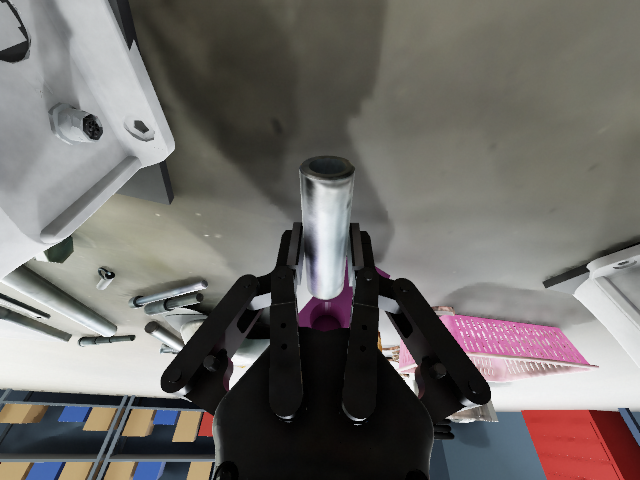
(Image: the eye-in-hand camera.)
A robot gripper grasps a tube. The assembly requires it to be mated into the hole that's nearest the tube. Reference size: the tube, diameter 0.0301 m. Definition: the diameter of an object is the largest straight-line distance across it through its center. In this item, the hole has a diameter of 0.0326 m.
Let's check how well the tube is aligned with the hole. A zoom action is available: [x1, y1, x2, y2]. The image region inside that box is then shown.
[180, 130, 420, 370]
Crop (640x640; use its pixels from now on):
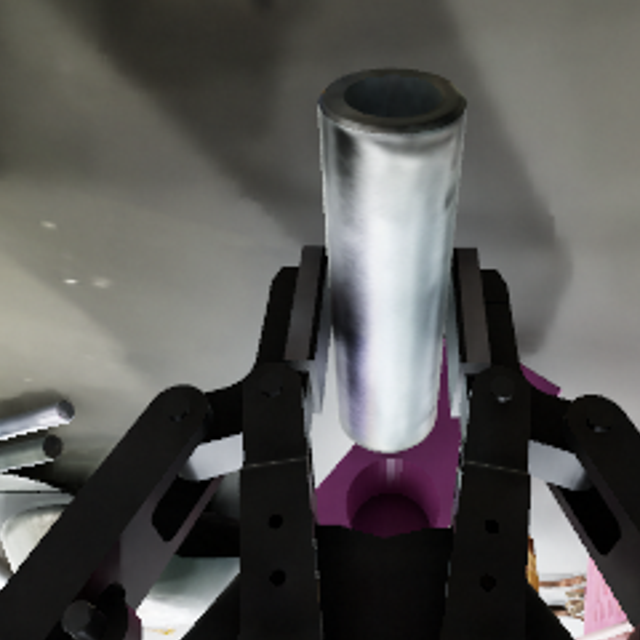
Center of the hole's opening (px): [392, 503]
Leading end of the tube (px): [386, 412]
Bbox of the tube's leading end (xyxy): [337, 375, 435, 454]
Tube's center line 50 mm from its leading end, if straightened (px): [390, 321]
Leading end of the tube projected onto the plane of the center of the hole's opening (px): [384, 465]
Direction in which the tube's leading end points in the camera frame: [0.00, 0.75, 0.66]
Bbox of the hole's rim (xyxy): [345, 458, 440, 552]
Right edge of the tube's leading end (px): [436, 415]
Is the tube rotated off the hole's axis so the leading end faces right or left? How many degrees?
Right, 1 degree
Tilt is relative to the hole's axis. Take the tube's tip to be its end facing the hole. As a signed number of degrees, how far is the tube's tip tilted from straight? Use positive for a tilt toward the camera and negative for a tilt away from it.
+12°
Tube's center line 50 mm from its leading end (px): [388, 288]
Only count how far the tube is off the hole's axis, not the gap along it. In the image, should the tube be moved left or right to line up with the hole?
Right
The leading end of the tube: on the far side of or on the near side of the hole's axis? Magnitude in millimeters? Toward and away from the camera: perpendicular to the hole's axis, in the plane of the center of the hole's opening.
Far side, 13.6 mm
